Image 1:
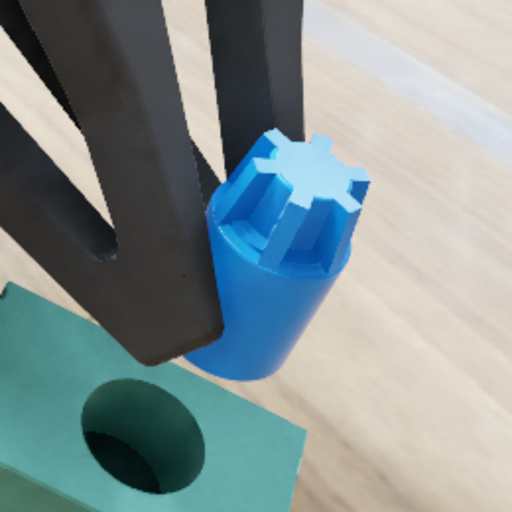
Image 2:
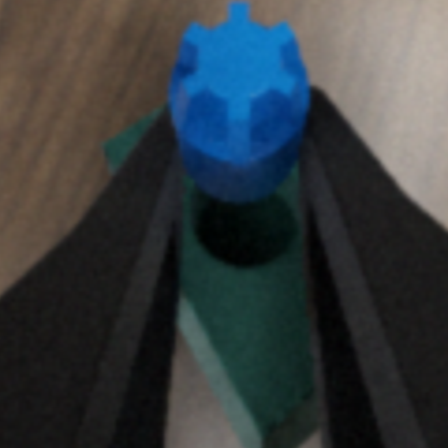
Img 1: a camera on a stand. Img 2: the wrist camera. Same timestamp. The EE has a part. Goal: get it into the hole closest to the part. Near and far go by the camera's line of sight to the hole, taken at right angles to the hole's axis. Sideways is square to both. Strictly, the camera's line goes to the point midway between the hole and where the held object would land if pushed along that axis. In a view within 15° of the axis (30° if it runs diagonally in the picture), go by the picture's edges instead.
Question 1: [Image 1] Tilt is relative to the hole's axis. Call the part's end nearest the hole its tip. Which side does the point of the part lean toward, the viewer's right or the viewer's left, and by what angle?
The viewer's right, 7°
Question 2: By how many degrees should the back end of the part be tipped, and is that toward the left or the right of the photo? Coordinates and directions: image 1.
7°, toward the right.
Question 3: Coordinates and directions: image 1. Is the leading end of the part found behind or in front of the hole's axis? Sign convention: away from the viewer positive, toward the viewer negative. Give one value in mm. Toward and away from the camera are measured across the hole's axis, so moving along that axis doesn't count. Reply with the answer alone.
1
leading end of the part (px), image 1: (223, 330)
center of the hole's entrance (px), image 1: (143, 435)
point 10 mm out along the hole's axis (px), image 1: (173, 397)
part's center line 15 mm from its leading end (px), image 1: (267, 251)
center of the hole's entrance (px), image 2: (246, 204)
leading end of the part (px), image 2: (239, 138)
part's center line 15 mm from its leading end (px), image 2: (239, 100)
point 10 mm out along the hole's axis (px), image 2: (245, 179)
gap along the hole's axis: 25 mm
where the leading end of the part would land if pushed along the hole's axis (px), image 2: (242, 207)
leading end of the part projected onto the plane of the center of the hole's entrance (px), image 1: (144, 430)
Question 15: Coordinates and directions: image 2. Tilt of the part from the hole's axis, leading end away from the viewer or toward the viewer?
away
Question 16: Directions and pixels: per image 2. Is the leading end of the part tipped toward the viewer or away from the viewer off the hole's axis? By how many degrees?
away, 7°
